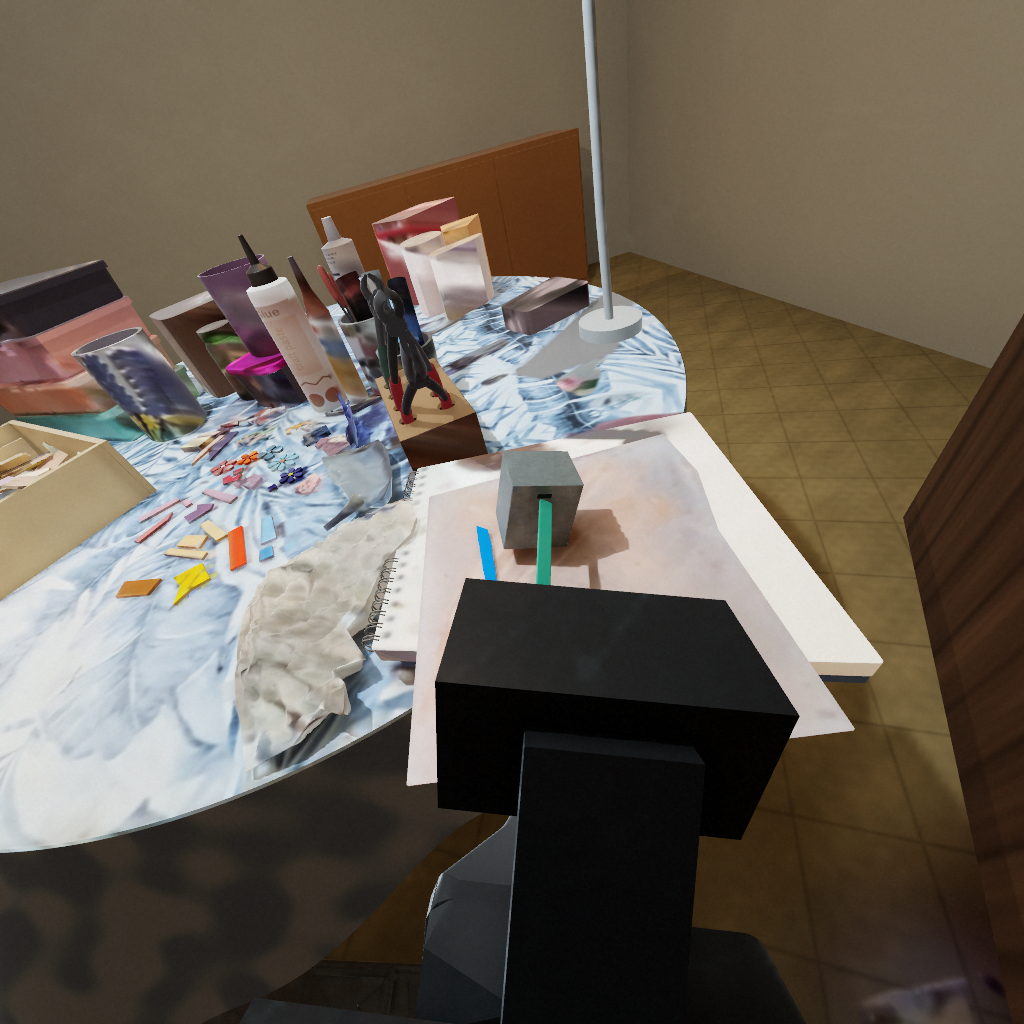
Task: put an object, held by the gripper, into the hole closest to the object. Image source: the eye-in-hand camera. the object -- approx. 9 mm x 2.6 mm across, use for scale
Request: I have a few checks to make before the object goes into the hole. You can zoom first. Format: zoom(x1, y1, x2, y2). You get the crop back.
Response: zoom(500, 440, 600, 540)
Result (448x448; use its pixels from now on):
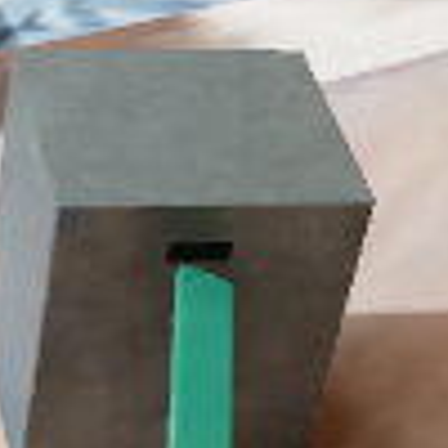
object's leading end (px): (204, 277)
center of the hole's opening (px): (199, 252)
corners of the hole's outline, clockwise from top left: (169, 243), (233, 241), (229, 261), (165, 262)
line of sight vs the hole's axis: 42°
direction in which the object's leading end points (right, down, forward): [0.08, -0.66, 0.75]
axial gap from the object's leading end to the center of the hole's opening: 3.8 mm
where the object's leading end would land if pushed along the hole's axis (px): (199, 261)
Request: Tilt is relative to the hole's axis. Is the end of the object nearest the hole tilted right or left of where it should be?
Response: right
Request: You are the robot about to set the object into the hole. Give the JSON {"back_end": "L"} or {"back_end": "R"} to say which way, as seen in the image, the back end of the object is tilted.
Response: {"back_end": "L"}
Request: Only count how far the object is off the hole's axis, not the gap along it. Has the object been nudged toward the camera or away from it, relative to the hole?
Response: Away from it
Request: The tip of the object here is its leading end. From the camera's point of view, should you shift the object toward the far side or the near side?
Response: The near side
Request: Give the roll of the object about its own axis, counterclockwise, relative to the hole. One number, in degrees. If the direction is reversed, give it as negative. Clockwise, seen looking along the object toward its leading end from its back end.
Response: -15
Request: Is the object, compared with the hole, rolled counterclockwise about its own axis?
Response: no
